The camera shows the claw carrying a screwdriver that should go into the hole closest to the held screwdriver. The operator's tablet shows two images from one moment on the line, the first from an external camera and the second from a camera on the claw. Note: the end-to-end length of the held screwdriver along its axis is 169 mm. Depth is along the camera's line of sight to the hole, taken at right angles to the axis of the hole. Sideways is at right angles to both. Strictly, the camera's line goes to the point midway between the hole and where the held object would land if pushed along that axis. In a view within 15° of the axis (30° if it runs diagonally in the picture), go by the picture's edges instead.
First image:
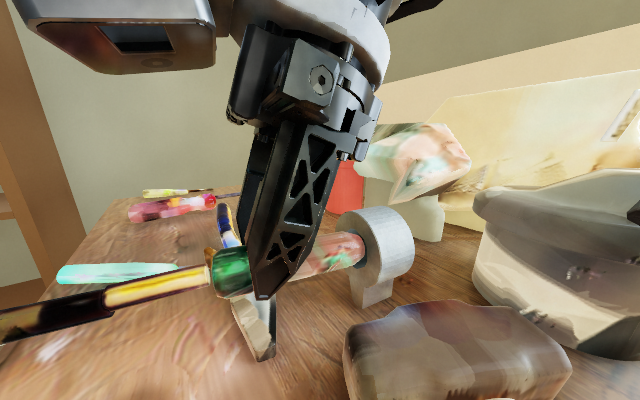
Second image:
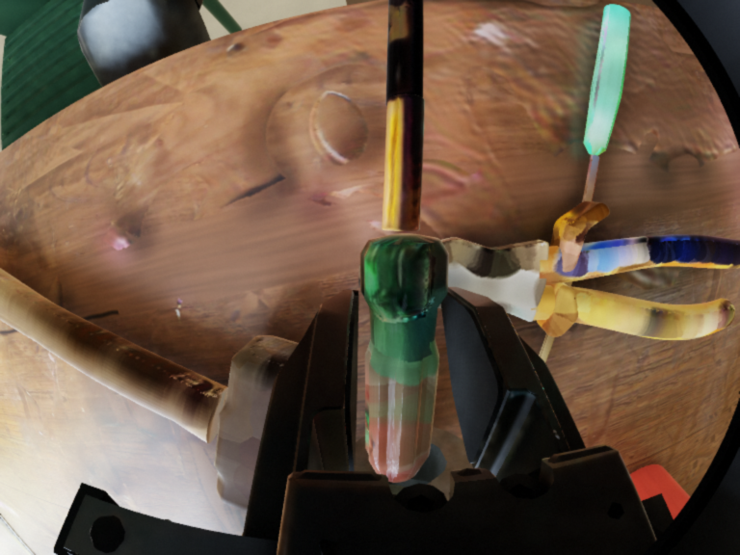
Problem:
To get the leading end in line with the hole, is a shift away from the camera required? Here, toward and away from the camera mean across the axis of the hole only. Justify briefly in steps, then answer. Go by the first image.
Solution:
The first image: leading end at (358, 246), hole at (354, 248)
The second image: leading end at (396, 469), hole at (409, 462)
Let g be the gap along the axis, d the offset away from the first image's camera, and s the offset downward in the first image
s ≈ -0.6 mm
In the first image it looks -3.2 mm out along the axis: 0.84 g + 0.54 d = -3.2
In the second image it looks -4.9 mm across the axis (right is positive): 0.76 d - 0.65 s = -4.9
Solving: g = 0.7 mm, d = -7.0 mm
Final answer: Yes

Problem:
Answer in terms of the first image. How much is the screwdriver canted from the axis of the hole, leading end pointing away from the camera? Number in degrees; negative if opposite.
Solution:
-2
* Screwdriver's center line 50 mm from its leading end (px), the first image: (282, 263)
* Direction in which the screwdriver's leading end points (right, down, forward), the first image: [0.91, -0.10, 0.40]
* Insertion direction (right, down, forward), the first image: [0.89, -0.12, 0.44]
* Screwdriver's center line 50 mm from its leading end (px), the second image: (403, 346)
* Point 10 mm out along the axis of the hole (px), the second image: (410, 442)
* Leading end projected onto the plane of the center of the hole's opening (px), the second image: (396, 470)
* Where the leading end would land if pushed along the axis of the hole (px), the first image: (359, 246)
